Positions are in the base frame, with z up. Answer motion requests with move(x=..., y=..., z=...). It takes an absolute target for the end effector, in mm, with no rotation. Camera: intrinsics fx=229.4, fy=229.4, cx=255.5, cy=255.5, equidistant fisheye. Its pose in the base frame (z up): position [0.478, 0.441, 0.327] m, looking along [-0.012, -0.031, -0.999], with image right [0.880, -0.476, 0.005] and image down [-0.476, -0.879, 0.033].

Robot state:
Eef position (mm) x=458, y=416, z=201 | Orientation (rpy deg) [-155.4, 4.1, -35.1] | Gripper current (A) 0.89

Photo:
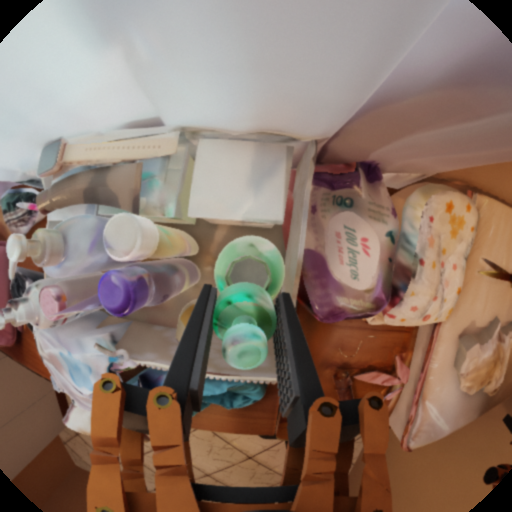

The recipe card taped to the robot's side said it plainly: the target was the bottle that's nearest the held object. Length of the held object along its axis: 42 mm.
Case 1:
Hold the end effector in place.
move(x=458, y=416, z=201)
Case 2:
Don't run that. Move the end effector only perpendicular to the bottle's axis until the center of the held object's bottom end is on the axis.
move(x=468, y=429, z=201)
